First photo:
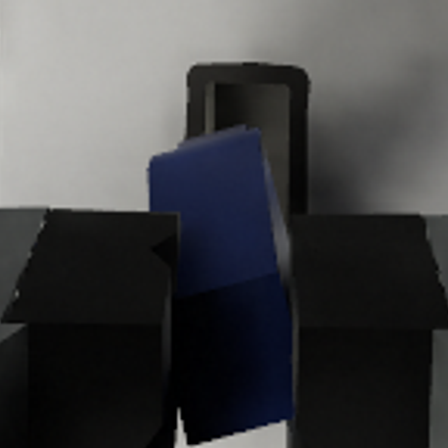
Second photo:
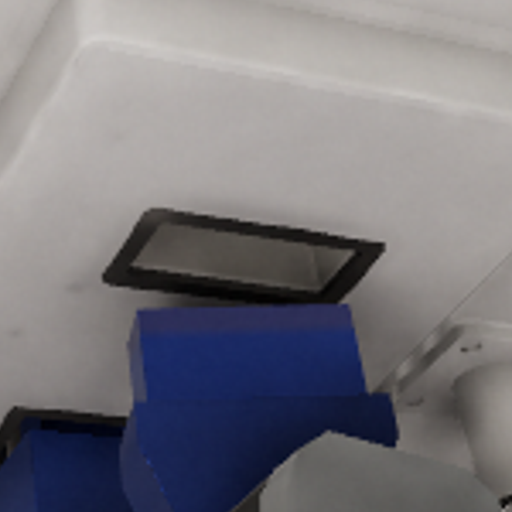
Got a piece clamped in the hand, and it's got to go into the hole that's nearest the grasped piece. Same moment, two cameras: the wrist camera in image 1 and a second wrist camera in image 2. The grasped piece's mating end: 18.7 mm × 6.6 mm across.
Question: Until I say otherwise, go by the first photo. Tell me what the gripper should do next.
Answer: Swing the piece's tail end 3 degrees to the left, pivoting on its leading end. Twist it 16 degrees clockwise, as seen from its tail end. Shift the piece 0.0021 m toward the viewer. Then guide it straight in.
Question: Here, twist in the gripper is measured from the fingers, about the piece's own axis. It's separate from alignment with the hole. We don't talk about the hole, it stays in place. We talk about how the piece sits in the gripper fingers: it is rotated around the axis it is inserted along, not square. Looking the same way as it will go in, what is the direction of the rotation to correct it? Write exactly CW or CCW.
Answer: CW
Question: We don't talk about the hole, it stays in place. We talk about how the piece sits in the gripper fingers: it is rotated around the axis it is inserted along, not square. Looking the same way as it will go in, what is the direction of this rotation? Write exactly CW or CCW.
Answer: CCW
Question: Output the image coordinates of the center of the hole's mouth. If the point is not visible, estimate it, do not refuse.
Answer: (245, 188)
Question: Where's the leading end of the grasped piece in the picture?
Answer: (237, 232)
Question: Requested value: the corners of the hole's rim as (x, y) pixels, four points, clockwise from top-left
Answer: (204, 81), (290, 84), (286, 296), (199, 292)
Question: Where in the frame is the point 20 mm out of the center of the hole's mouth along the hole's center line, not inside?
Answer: (228, 260)
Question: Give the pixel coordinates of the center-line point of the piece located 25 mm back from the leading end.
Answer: (233, 346)
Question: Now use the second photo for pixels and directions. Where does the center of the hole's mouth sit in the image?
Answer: (245, 263)
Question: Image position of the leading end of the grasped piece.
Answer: (237, 324)
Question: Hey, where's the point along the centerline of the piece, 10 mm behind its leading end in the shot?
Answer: (254, 434)
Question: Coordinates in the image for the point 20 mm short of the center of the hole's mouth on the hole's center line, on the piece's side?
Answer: (285, 472)
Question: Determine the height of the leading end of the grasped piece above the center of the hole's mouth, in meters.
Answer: 0.0067 m
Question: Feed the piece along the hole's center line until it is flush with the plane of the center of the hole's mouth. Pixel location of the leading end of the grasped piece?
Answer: (225, 259)
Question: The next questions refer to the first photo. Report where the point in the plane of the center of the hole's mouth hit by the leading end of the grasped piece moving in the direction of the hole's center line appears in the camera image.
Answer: (243, 209)
